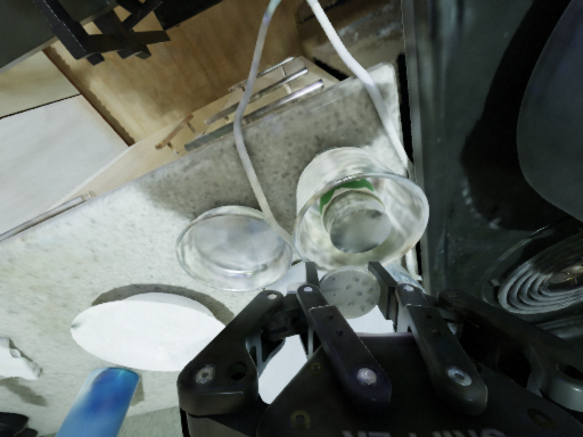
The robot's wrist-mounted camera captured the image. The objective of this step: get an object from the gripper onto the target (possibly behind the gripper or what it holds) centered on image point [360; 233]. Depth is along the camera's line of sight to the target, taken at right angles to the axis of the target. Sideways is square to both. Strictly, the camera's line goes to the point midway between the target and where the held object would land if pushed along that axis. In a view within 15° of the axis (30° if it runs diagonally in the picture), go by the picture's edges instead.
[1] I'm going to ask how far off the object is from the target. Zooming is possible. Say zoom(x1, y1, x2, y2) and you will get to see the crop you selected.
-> zoom(260, 180, 420, 340)
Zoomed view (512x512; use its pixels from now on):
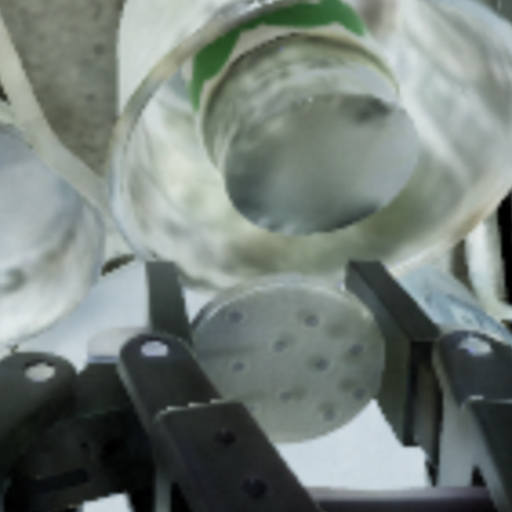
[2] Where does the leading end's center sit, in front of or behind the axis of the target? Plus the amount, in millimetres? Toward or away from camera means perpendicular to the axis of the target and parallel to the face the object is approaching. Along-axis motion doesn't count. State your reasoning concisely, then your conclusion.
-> Leading end at (278, 353), target at (322, 171)
Gap along the axis ≈ 28.4 mm
Pushed straight on, it lands at (247, 246)
Its miss has a component of 48.7 px away from the viewer
Scale that way ≈ 3.12 px/mm
Offset = 48.7 / 3.12 = 15.6 mm
Answer: behind, 15.6 mm
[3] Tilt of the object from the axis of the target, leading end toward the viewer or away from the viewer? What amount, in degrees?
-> away, 16°
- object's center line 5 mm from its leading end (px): (283, 371)
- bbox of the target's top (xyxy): [226, 92, 420, 238]
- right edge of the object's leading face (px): (376, 324)
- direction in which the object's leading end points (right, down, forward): [0.03, -0.39, 0.92]
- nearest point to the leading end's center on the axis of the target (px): (369, 276)
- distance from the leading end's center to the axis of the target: 25.8 mm
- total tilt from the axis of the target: 16°
